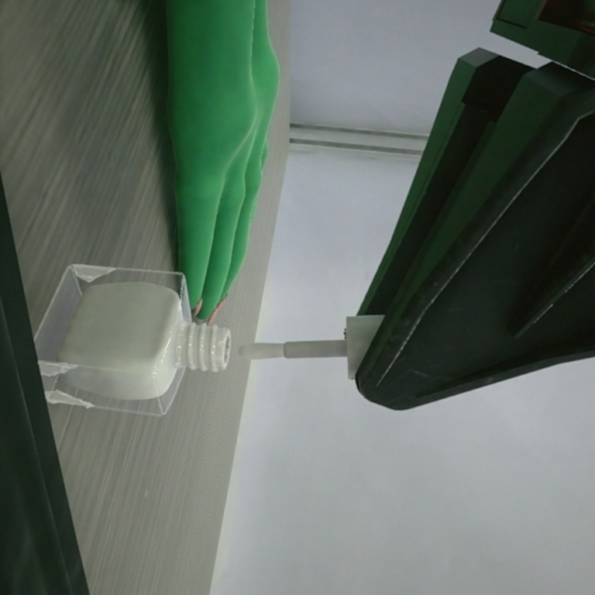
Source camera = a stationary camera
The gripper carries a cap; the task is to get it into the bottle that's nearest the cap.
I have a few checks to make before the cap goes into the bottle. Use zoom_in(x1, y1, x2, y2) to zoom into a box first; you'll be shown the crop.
zoom_in(180, 250, 360, 430)
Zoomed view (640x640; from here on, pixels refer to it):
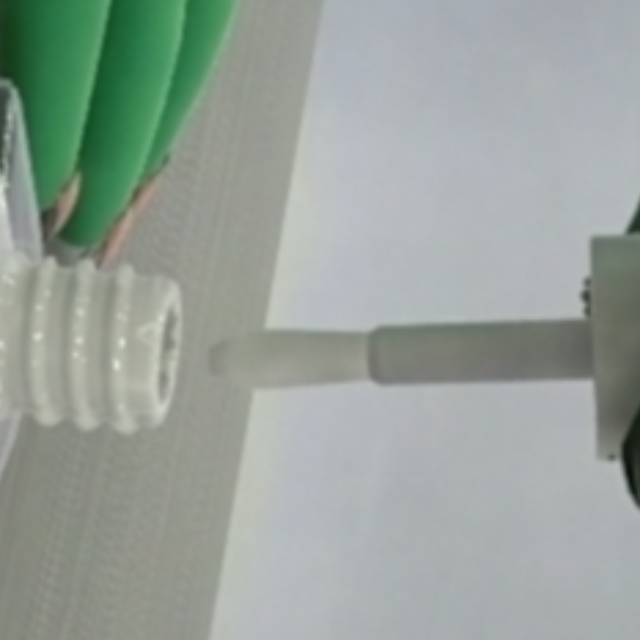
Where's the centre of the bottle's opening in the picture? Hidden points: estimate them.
x=168, y=353
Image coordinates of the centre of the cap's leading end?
x=210, y=361
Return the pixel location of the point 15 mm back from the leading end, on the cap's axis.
x=421, y=354
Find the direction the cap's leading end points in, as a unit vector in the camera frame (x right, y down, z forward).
[-1.00, 0.04, 0.07]
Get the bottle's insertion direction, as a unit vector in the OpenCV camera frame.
[-0.99, -0.10, 0.05]
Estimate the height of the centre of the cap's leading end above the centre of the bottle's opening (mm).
3
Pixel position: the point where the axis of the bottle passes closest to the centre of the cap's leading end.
x=209, y=357
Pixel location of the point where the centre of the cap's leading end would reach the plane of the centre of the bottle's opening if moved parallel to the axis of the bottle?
x=169, y=356
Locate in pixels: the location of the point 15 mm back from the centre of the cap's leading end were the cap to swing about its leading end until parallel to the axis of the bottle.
x=420, y=383
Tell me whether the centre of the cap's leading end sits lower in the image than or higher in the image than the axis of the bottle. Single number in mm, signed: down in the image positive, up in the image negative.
0
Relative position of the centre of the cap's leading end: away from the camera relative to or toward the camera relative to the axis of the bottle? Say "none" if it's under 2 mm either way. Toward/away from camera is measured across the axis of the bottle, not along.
none
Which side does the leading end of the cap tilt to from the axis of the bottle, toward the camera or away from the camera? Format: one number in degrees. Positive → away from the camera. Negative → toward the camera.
2
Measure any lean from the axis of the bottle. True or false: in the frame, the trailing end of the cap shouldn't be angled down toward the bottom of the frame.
False
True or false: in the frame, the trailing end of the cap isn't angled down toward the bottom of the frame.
True
